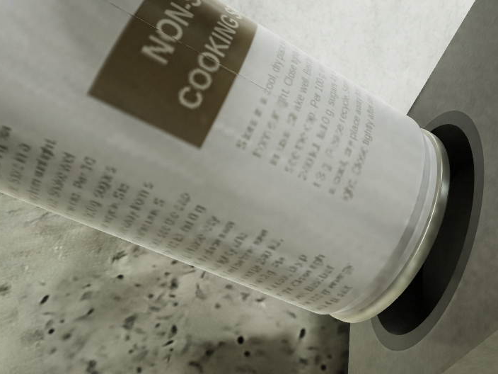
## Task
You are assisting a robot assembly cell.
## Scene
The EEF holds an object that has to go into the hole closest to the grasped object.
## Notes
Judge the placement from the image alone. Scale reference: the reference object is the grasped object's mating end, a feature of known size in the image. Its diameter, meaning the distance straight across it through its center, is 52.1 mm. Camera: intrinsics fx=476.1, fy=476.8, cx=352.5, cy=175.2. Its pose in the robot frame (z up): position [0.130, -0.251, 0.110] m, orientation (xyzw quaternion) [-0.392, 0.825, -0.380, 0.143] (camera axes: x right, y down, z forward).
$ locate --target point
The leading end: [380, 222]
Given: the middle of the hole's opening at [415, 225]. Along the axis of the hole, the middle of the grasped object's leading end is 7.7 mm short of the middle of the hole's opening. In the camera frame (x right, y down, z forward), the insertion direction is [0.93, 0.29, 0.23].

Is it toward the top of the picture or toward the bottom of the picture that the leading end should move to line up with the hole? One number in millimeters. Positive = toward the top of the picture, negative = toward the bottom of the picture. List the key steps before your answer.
Leading end at [380, 222], hole at [415, 225]
Gap along the axis ≈ 7.7 mm
Pushed straight in, it lands at [408, 230]
Its miss has a component of 6.9 px toward the bottom of the picture
Scale that way ≈ 3.98 px/mm
Offset = 6.9 / 3.98 = 1.7 mm
Answer: 1.7

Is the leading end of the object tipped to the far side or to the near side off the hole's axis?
Far side

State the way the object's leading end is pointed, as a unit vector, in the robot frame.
[-0.57, -0.64, -0.52]

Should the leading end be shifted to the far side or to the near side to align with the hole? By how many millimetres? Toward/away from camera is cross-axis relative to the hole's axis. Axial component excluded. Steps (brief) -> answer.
Leading end at [380, 222], hole at [415, 225]
Gap along the axis ≈ 7.7 mm
Pushed straight in, it lands at [408, 230]
Its miss has a component of 5.2 px to the far side
Scale that way ≈ 1.51 px/mm
Offset = 5.2 / 1.51 = 3.4 mm
Answer: Near side, 3.4 mm

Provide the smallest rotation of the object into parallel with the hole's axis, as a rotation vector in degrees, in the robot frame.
[-9, 9, 0]

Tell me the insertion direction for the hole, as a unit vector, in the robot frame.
[-0.64, -0.70, -0.32]
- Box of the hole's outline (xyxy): [372, 124, 474, 334]
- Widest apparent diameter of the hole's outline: 218 px
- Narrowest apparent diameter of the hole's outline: 85 px
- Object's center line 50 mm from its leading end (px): [193, 129]
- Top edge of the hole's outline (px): [443, 124]
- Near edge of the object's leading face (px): [435, 242]
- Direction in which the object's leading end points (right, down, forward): [0.82, 0.43, 0.37]
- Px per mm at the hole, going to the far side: 1.5
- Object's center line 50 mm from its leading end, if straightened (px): [179, 163]
